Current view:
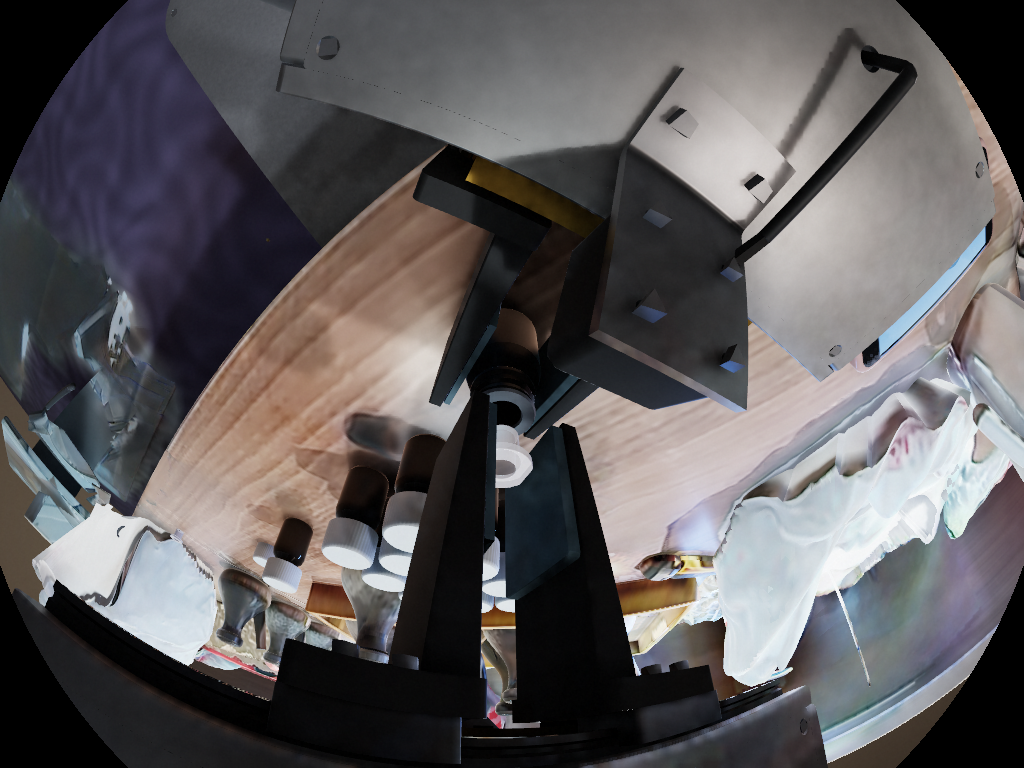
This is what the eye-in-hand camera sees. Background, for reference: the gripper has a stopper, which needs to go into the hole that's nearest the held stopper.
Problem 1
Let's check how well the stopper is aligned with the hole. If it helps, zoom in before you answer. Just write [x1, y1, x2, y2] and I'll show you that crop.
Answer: [450, 380, 570, 500]
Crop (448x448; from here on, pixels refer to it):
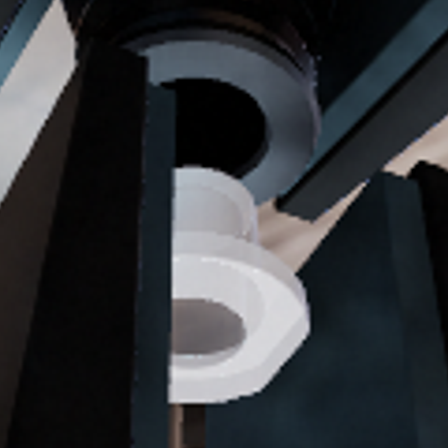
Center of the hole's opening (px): (195, 134)
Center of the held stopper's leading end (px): (191, 212)
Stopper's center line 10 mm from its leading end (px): (190, 309)
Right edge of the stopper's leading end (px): (256, 212)
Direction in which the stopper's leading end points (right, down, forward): [-0.01, -0.61, 0.79]
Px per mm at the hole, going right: 13.1
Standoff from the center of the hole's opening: 2.4 mm
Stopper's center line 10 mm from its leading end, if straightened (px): (190, 309)
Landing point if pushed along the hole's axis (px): (192, 190)
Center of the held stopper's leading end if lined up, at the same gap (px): (195, 156)
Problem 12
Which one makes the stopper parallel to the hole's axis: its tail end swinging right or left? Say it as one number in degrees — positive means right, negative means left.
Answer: -0.1
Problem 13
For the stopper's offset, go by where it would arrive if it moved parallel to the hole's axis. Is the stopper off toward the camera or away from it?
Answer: away
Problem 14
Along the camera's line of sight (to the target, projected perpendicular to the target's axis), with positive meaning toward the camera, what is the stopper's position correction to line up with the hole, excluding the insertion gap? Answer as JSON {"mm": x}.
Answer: {"mm": 6.0}
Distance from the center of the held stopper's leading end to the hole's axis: 6.0 mm
